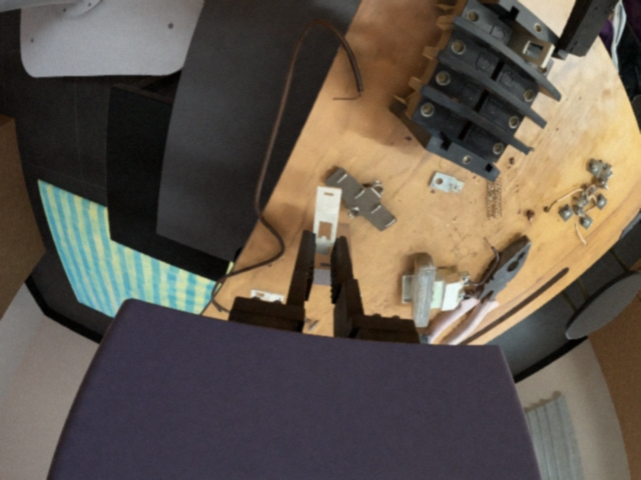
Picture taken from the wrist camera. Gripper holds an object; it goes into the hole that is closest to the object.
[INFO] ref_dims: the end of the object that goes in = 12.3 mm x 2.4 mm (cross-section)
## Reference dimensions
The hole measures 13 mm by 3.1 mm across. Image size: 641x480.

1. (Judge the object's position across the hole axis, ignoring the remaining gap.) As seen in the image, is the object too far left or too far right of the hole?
Too far left

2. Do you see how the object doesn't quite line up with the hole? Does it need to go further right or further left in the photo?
It needs to go further right.

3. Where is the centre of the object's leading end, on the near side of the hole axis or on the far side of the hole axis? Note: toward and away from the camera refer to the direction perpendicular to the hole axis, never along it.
Near side

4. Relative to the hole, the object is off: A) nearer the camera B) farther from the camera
A

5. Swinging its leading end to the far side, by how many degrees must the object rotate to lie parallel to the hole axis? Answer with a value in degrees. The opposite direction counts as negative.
+14

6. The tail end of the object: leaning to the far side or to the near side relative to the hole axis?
Far side

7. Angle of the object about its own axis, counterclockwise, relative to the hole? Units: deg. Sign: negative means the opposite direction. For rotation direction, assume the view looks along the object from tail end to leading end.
-12

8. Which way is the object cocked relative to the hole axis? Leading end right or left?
Right

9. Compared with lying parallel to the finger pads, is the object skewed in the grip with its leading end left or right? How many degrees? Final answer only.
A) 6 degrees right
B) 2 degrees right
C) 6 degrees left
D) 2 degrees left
A

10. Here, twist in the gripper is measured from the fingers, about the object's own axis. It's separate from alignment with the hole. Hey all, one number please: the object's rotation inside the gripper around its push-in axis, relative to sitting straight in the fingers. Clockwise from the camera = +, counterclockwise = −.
13°

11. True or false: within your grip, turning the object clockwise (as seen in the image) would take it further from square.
True
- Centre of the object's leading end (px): [322, 253]
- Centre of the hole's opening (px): [330, 265]
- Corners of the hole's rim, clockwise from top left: [320, 262], [340, 264], [340, 268], [320, 266]
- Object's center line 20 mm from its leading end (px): [325, 221]
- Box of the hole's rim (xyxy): [320, 262, 340, 268]
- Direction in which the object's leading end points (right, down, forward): [-0.09, 0.88, 0.46]

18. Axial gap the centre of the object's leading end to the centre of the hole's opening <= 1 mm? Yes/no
No
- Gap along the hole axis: 20 mm
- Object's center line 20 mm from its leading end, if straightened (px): [326, 226]
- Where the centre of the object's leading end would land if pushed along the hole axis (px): [318, 276]
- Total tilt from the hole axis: 15 degrees
